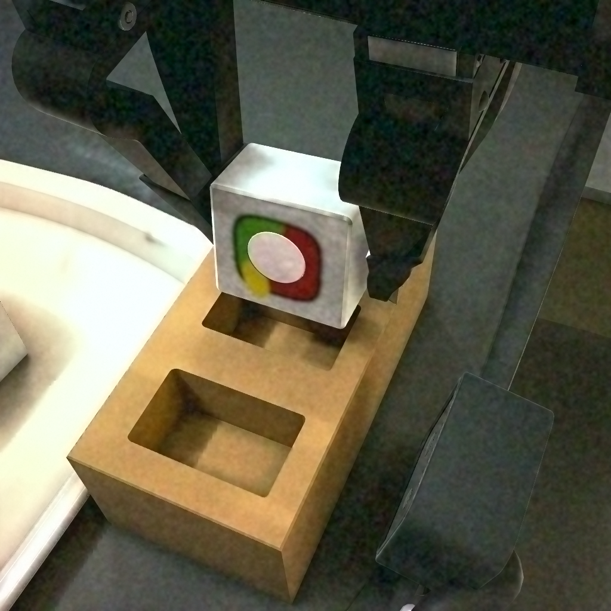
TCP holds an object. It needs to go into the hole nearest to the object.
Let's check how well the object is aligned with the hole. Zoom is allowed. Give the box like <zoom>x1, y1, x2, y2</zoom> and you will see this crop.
<zoom>90, 120, 410, 440</zoom>
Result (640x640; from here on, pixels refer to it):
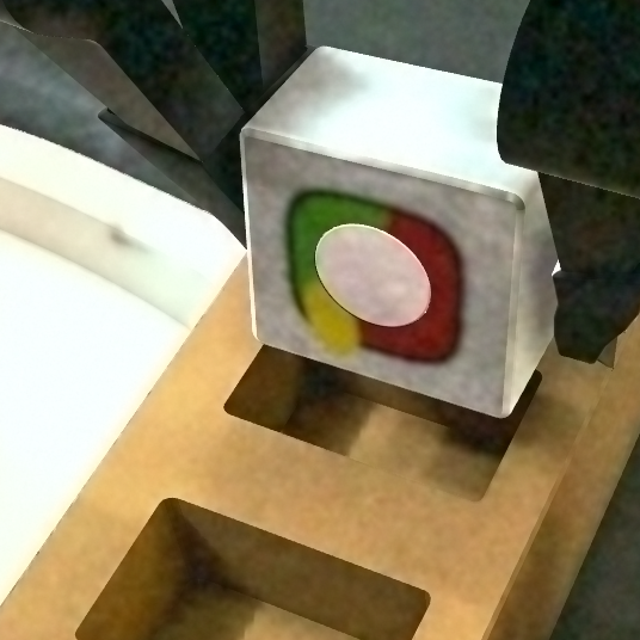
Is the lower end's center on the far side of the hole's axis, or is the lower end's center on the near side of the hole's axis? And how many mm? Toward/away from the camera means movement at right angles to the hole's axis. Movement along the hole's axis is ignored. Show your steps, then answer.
Lower end at [408, 334], hole at [383, 392]
Gap along the axis ≈ 11.4 mm
Pushed straight in, it lands at [412, 384]
Its miss has a component of 4.5 px to the far side
Scale that way ≈ 5.54 px/mm
Offset = 4.5 / 5.54 = 0.8 mm
So: Far side, 0.8 mm
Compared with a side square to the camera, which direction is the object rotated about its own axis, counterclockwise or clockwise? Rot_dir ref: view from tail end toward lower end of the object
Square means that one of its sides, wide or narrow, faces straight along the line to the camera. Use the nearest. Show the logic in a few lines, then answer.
Across its lower end, its midline runs from [286, 297] to [536, 373]
Square to the camera, that would run from [271, 333] to [544, 336]
So it's rolled about 23° clockwise
So: Clockwise
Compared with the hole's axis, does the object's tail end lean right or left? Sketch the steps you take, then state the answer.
Lower end at [408, 334]
30 mm back along its center line: [410, 154]
If it were straight, that would be at [395, 178]
The difference has a component of 17.5 px right
At about 8.16 px/mm, that's 17.5 / 8.16 = 2.1 mm
Its tail end leans asin(2.1 / 30) = 4° that way, so its lower end points left
So: Right
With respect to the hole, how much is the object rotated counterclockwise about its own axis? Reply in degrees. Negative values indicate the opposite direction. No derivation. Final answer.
+1
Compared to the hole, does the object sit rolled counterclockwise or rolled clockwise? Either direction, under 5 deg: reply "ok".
ok
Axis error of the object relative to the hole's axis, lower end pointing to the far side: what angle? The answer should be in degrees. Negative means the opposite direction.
-8
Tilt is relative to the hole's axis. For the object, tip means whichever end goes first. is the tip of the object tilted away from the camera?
no
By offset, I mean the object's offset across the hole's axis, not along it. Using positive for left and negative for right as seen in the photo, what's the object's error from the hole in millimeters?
-4.3 mm
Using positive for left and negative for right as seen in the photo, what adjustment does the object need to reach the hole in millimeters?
+4.3 mm
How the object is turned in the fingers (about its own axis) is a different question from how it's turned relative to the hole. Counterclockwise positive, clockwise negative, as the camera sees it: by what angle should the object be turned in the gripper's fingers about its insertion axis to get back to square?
-4°
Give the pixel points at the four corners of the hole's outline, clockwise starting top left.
[297, 292], [545, 372], [479, 504], [219, 411]
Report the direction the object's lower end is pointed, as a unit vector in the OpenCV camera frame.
[-0.02, 0.72, 0.69]
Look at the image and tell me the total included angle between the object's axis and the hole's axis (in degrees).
9 deg
